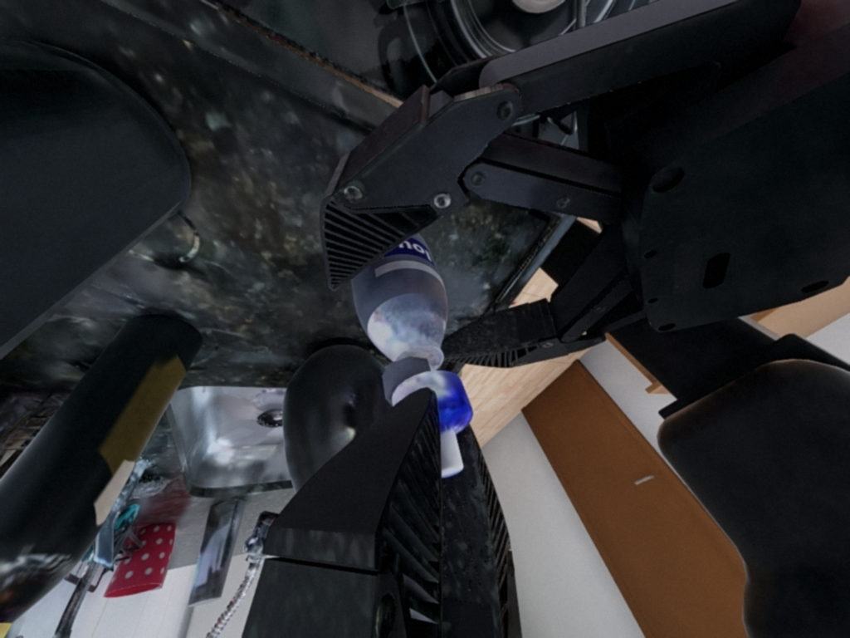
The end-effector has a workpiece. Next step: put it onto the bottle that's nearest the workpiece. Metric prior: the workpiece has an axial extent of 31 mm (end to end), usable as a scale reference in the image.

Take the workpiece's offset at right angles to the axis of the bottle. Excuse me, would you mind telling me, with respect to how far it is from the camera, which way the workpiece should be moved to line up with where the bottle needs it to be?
Farther from the camera

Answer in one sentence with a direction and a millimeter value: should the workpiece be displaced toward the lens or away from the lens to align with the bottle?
It should be displaced 7.4 mm away from the lens.

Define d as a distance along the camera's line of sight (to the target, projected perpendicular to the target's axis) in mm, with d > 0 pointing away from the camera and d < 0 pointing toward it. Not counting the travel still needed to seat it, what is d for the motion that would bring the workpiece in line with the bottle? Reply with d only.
7.4

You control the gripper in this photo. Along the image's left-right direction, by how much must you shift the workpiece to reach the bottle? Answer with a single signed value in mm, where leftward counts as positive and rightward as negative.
+6.1 mm

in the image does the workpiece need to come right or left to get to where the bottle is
left

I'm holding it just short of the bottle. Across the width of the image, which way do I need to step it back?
To the left.
